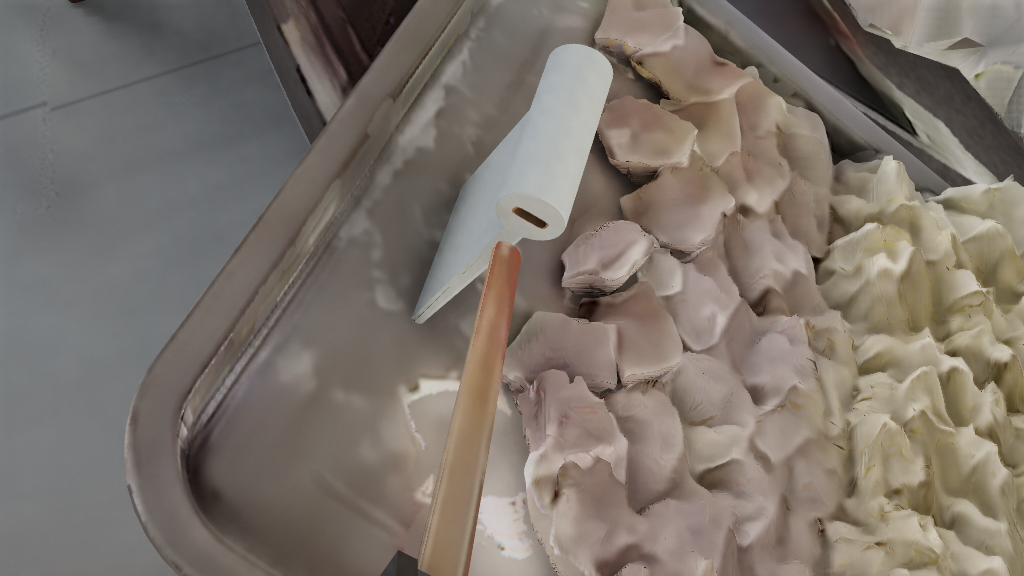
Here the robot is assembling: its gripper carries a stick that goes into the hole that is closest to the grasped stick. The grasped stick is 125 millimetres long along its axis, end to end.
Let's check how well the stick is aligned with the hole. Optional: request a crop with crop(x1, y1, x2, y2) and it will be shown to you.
crop(450, 170, 640, 360)
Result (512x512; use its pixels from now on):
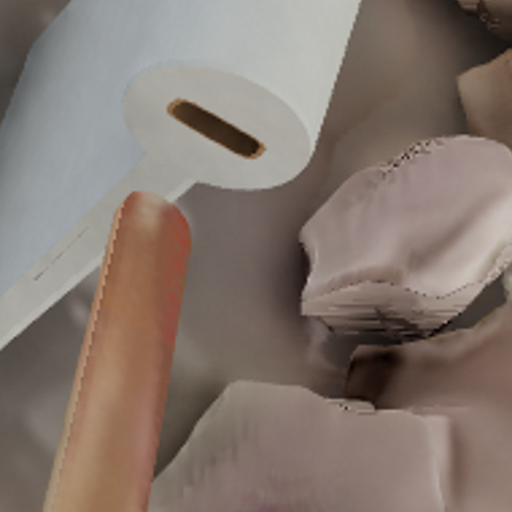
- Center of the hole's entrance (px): (216, 129)
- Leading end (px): (157, 207)
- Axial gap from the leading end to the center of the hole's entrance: 7 mm
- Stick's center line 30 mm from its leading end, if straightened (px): (54, 507)
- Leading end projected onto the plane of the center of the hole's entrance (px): (181, 138)

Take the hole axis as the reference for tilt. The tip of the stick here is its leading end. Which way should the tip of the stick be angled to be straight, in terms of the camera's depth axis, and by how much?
Toward the camera, 20°

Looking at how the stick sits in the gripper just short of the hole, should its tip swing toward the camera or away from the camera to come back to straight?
Its tip should swing 20° toward the camera.

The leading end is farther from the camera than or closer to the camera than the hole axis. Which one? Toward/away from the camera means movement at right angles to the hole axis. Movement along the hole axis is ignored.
Farther

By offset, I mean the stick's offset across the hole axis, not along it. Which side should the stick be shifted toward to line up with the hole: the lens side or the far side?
the lens side

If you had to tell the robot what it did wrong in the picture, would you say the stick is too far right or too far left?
I'd say it's too far left.

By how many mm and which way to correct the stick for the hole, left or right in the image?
3 mm right

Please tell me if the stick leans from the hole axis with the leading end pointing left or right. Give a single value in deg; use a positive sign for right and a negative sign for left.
-5
